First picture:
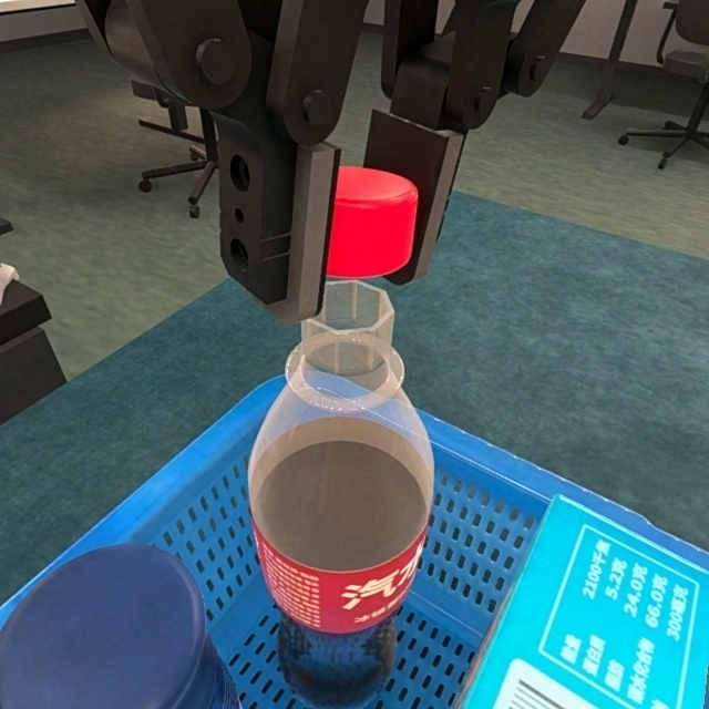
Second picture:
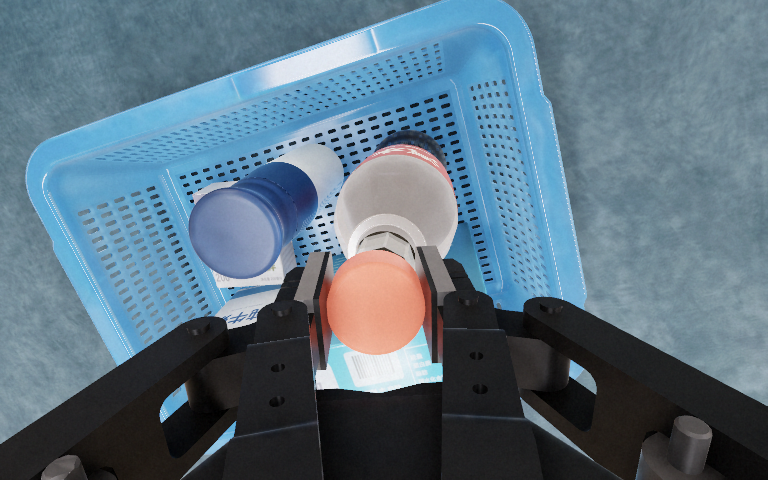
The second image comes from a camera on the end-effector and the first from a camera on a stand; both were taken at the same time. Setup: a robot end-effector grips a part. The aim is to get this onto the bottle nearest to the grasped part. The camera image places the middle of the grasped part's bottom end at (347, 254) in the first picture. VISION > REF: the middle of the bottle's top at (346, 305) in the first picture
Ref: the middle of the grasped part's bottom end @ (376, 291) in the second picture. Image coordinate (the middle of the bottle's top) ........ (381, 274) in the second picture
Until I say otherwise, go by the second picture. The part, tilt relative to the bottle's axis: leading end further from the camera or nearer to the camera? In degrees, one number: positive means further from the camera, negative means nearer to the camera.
7
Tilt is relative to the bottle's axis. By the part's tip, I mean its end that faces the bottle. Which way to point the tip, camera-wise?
Toward the camera.
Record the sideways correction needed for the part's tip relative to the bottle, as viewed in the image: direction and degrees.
Right, 5°
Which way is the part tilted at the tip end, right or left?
Left
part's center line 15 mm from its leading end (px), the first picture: (350, 189)
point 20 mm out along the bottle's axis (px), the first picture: (348, 232)
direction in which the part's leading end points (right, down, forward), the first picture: [-0.05, 0.84, 0.54]
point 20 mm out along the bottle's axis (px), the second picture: (374, 300)
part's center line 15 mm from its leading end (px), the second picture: (375, 309)
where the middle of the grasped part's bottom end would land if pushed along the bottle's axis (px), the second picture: (380, 274)
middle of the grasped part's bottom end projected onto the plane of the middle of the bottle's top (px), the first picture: (345, 304)
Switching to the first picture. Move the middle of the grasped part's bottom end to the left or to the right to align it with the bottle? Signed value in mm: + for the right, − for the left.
0.2
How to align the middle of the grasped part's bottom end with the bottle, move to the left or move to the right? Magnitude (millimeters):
right, 0.2 mm
